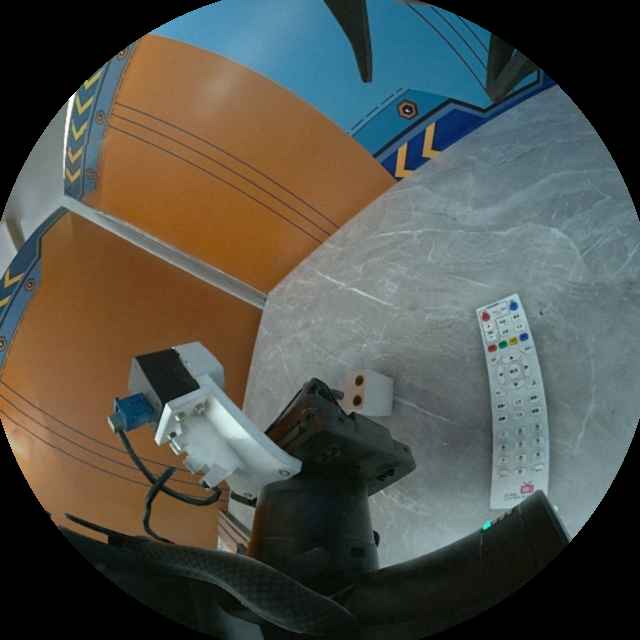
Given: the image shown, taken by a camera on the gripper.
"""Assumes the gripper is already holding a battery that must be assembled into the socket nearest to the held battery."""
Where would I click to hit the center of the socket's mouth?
(357, 400)
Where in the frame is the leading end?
(340, 395)
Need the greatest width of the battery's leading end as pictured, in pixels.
11 px
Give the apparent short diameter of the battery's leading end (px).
8 px
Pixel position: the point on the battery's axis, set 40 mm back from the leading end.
(308, 388)
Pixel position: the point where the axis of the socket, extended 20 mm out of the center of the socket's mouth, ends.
(343, 396)
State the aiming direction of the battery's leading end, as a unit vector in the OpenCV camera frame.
[0.73, 0.37, 0.57]
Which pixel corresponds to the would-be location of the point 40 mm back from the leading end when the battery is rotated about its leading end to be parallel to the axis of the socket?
(307, 385)
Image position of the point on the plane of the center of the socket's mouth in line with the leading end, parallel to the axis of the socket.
(357, 400)
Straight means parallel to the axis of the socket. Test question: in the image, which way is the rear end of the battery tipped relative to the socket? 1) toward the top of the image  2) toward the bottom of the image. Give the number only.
2
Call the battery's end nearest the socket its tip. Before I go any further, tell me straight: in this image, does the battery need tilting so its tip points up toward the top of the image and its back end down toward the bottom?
No
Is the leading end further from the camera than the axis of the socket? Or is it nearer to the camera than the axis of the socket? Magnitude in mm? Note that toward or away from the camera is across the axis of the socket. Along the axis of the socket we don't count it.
further, 0.2 mm
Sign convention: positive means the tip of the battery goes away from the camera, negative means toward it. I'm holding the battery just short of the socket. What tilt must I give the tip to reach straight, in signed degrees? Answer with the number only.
-4
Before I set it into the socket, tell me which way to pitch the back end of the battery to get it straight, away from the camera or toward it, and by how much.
Away from the camera by 4°
